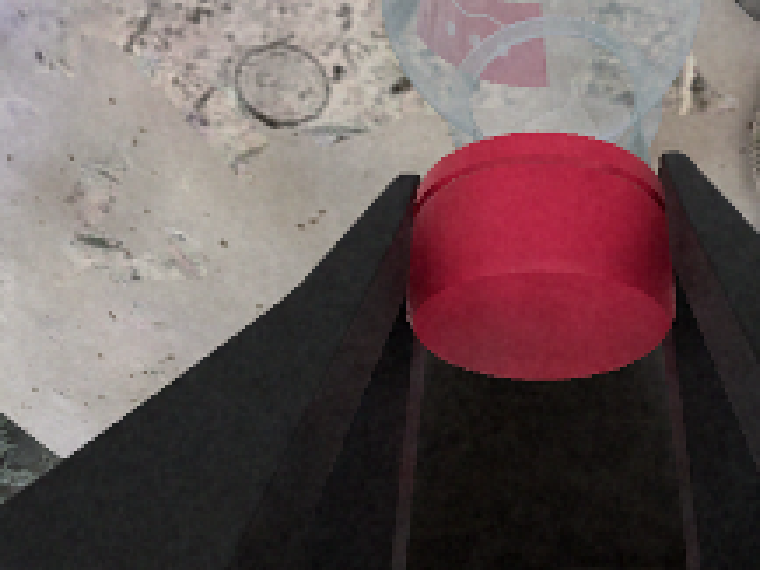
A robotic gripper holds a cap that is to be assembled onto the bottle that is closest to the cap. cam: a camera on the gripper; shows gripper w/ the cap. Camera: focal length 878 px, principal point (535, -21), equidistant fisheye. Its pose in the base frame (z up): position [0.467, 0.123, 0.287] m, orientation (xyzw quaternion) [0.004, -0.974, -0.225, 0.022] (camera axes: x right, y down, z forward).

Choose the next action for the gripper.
Tilt the cap's tail end 4° right and 15° to the near side, pivoting on its leading end. Shift the cap 3.0 mm right and 2.9 mm to the far side. Then guide it straight on.

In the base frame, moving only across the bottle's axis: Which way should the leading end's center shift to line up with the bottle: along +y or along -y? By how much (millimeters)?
+y, 2.6 mm

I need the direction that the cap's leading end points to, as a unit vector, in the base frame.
[-0.04, -0.26, -0.96]

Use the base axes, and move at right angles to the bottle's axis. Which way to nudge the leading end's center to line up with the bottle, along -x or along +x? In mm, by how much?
-x, 3.3 mm

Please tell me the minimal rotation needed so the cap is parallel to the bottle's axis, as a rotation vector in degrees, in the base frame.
[15, -2, 0]

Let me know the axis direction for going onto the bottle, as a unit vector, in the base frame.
[0.00, 0.00, -1.00]
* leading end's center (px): (541, 208)
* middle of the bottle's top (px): (561, 180)
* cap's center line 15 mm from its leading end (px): (540, 312)
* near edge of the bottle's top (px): (555, 105)
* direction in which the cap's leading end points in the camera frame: [0.01, -0.66, 0.75]
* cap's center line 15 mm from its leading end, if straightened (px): (547, 292)
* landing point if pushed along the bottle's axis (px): (538, 165)
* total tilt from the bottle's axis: 15°
